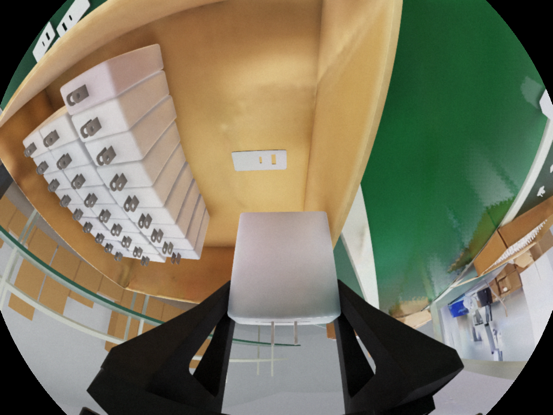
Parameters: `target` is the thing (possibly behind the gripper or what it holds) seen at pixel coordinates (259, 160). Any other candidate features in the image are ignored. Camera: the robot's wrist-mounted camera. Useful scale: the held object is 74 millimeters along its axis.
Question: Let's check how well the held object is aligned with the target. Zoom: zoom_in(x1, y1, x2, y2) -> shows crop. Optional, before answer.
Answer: zoom_in(130, 70, 470, 410)
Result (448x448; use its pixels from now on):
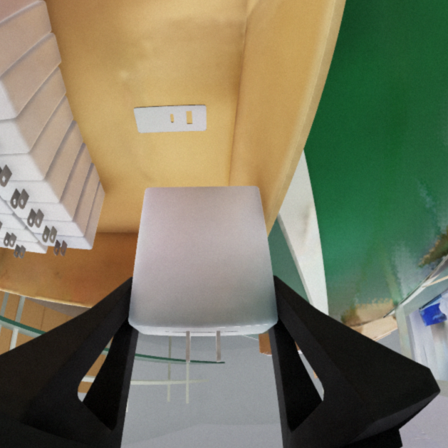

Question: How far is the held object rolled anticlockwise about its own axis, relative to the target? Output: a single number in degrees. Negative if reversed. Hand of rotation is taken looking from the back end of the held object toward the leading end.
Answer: 0.0

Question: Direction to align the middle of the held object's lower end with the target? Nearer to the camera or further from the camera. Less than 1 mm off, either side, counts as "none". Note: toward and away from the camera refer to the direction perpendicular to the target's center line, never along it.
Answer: Further

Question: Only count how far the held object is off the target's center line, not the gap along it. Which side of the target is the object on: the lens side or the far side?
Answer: the lens side

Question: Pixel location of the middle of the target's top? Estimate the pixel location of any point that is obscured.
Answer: [170, 119]

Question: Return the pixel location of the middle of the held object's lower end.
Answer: [202, 202]

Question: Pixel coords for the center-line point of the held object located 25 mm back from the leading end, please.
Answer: [202, 248]

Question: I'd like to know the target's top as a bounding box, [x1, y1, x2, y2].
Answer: [132, 104, 206, 133]

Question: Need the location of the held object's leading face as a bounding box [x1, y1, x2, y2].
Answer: [144, 185, 260, 217]

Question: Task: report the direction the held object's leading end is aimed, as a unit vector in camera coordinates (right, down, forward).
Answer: [0.01, -0.76, 0.65]

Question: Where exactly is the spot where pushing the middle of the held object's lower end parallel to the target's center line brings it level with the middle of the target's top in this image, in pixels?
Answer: [200, 111]

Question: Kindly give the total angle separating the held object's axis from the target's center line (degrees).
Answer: 0.5
